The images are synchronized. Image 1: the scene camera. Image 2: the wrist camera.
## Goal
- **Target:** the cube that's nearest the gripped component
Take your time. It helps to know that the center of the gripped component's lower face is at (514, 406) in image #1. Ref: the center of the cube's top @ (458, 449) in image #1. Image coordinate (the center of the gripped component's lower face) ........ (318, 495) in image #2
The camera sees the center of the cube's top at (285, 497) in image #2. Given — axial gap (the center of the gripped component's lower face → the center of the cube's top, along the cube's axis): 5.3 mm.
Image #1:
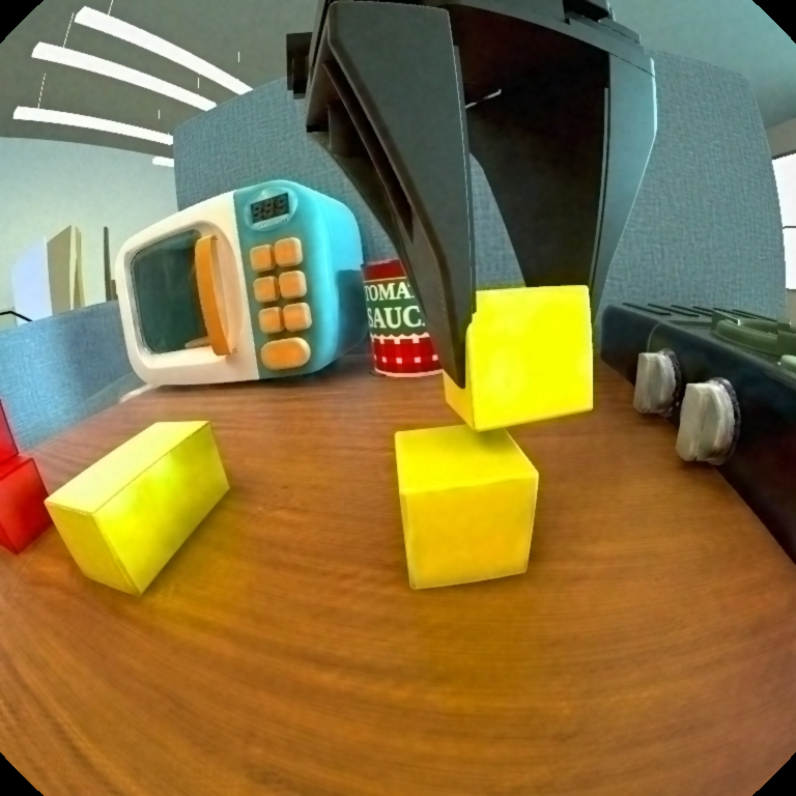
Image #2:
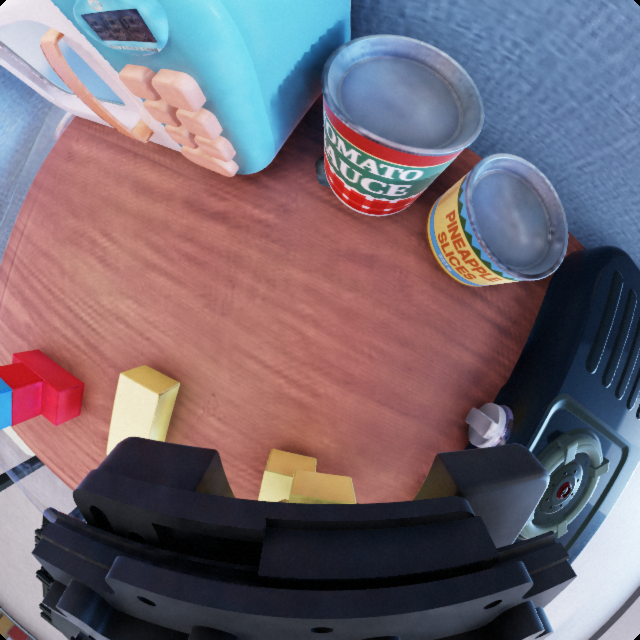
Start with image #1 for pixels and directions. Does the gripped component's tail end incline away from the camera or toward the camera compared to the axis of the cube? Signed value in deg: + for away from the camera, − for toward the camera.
5

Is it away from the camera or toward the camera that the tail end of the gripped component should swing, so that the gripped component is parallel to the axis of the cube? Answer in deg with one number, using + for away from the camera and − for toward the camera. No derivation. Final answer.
-5

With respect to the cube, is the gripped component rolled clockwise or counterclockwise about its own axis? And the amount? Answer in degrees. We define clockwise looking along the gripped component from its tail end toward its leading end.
4 degrees counterclockwise

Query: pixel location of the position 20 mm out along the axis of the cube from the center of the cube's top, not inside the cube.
(454, 365)

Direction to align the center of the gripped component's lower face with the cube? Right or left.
left

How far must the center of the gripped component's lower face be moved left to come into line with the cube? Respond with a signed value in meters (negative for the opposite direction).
0.014

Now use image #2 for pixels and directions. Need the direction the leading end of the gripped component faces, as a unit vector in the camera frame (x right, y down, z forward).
[0.00, 0.06, 1.00]

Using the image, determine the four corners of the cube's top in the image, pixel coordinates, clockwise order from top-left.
(264, 470), (316, 481), (304, 521), (255, 510)

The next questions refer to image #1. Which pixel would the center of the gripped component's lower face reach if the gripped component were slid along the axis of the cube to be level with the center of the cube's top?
(513, 425)

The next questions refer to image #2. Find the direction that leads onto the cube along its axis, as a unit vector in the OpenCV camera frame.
[-0.01, -0.04, 1.00]

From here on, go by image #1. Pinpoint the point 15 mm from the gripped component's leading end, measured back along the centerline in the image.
(510, 348)

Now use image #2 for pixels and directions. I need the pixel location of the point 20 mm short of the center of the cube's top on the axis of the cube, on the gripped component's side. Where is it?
(281, 518)

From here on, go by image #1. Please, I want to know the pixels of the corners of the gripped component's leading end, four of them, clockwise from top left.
(444, 402), (540, 387), (594, 410), (474, 433)

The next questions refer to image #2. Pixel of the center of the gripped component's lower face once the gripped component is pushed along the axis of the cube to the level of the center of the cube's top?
(318, 490)

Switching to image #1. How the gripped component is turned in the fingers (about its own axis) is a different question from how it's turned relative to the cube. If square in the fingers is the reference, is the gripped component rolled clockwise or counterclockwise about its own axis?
clockwise

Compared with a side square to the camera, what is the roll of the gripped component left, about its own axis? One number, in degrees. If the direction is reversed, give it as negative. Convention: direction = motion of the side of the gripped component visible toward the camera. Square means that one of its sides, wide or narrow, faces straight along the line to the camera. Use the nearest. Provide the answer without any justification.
-23

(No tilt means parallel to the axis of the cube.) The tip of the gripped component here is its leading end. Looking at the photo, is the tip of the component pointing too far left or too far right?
It's pointing too far right.

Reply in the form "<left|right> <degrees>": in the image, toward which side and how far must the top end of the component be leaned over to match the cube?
right 3

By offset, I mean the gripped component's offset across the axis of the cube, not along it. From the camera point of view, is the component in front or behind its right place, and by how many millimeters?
Behind, 14 mm

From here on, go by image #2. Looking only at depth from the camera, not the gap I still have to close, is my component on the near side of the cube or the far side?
It's on the near side.

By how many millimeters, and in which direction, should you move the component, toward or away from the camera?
7 mm away from the camera
